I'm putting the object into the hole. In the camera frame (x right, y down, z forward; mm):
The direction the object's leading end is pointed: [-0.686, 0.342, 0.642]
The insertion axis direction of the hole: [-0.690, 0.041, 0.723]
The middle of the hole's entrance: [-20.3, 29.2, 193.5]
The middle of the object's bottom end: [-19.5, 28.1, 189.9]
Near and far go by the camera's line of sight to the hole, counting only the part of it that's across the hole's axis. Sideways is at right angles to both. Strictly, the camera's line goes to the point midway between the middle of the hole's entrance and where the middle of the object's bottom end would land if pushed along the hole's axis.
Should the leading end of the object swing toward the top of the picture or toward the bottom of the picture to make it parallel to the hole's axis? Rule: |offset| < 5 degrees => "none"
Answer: up
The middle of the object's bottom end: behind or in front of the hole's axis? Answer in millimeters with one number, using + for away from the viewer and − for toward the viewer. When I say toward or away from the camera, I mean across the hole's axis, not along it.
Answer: -2
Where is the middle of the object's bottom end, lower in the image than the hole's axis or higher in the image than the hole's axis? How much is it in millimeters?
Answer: 1 mm higher
